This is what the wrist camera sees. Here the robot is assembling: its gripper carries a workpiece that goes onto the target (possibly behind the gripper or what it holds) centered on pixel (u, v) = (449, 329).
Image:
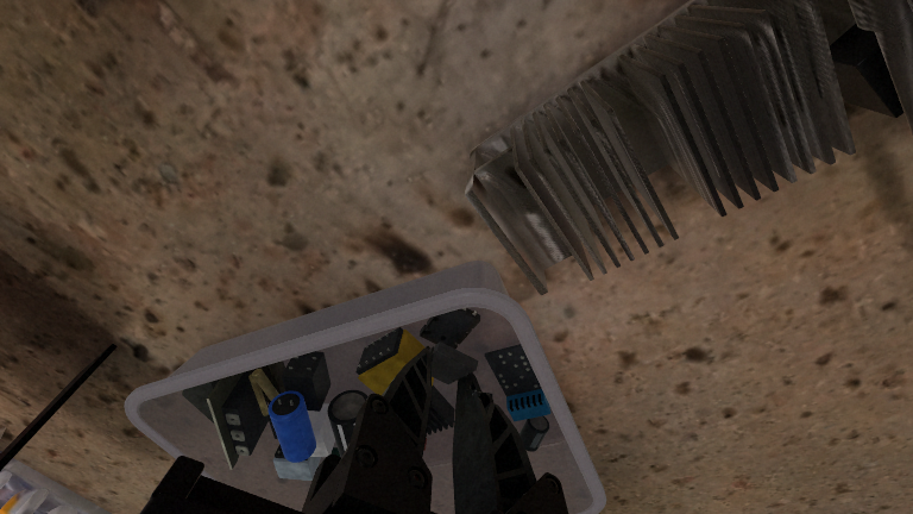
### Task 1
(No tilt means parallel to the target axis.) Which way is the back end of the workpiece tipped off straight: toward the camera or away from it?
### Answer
The back end is tipped away from the camera.

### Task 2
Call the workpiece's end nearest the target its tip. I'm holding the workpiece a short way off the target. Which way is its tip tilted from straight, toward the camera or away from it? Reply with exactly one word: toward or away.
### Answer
toward

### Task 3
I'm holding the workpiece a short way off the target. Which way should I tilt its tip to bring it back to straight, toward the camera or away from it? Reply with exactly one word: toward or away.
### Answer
away

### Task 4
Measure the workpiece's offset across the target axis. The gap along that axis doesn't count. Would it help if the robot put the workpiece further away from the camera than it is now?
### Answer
No

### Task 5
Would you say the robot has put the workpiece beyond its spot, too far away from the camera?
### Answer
Yes

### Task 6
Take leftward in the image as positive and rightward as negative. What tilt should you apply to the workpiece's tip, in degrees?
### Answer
9°
